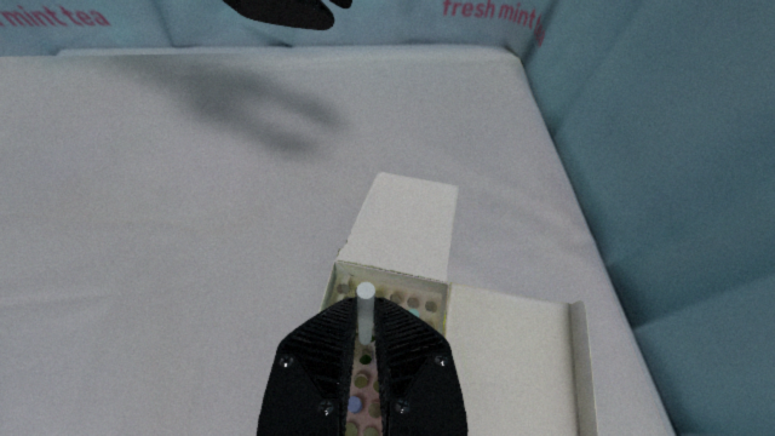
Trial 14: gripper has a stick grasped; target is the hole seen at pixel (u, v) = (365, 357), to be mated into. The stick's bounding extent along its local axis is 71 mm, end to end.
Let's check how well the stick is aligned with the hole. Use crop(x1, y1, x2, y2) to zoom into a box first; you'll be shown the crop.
crop(290, 270, 420, 400)
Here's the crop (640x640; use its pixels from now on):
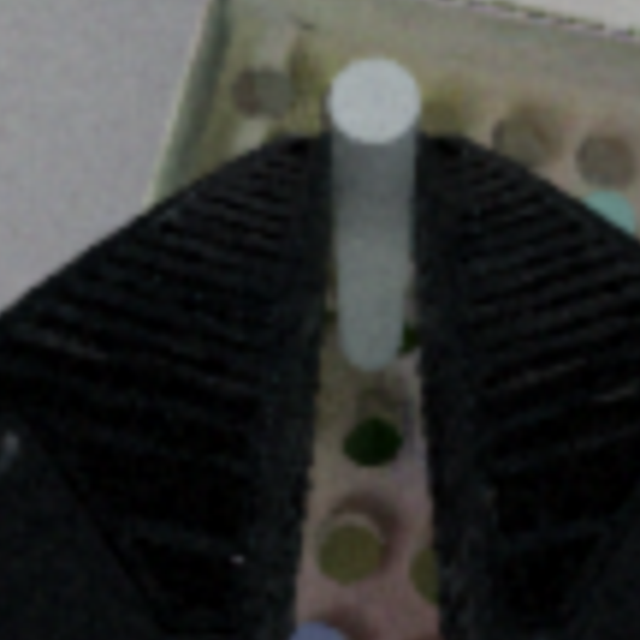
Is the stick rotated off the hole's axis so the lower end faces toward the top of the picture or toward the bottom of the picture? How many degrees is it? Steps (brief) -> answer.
Lower end at [371, 339]
50 mm back along its center line: [373, 185]
If it were straight, that would be at [362, 239]
The difference has a component of 54.9 px toward the top of the picture
At about 9.77 px/mm, that's 54.9 / 9.77 = 5.6 mm
Its top leans asin(5.6 / 50) = 6° that way, so its lower end points toward the bottom of the picture
=> down, 6°
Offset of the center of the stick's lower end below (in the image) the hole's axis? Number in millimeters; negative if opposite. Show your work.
Lower end at [371, 339], hole at [370, 430]
Gap along the axis ≈ 7.9 mm
Pushed straight in, it lands at [372, 351]
Its miss has a component of 78.7 px toward the top of the picture
Scale that way ≈ 8.15 px/mm
Offset = 78.7 / 8.15 = 9.7 mm
=> -9.7
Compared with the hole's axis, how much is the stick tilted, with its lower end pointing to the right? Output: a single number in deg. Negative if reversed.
-1
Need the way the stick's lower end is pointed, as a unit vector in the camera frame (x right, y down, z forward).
[-0.06, 0.60, 0.80]
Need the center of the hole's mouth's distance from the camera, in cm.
23.6 cm
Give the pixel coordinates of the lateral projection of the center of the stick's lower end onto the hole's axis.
[369, 420]
